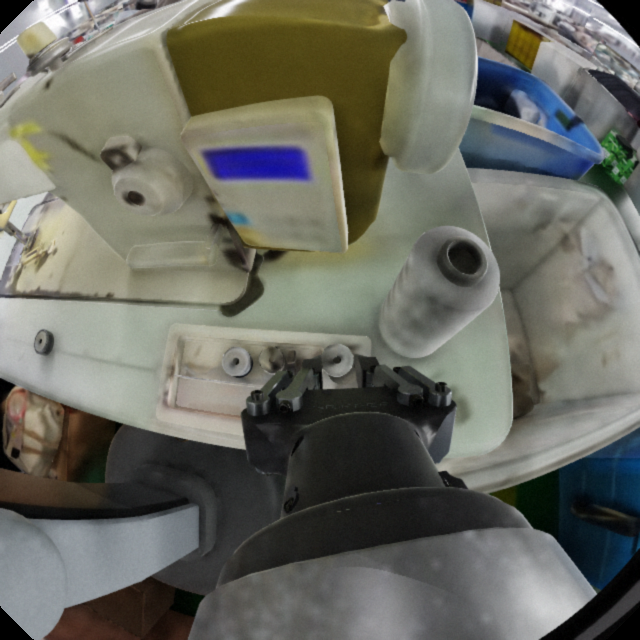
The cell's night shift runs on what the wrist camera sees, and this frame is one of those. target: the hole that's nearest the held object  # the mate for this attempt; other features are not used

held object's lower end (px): x=336, y=361
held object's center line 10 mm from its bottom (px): x=337, y=359
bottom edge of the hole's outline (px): x=343, y=384
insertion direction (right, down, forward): [0.02, 0.32, 0.95]

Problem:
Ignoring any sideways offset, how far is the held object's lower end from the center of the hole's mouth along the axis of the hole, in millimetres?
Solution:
Hard to tell when looking along the axis: probably 0 to 7 mm. A look from the side would settle it.
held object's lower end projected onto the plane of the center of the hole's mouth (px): x=336, y=361

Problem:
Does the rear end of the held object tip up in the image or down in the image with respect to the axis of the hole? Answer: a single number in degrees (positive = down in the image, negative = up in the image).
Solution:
+6

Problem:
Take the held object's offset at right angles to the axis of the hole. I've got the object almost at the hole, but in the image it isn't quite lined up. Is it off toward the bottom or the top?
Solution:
top

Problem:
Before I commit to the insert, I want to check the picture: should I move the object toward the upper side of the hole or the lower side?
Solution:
Move it toward the lower side in the picture.

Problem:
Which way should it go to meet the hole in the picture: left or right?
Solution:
Right

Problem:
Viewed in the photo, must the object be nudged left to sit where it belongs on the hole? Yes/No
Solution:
No

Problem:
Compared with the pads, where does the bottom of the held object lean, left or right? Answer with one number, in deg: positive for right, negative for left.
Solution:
0
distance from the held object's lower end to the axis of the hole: 7.8 mm
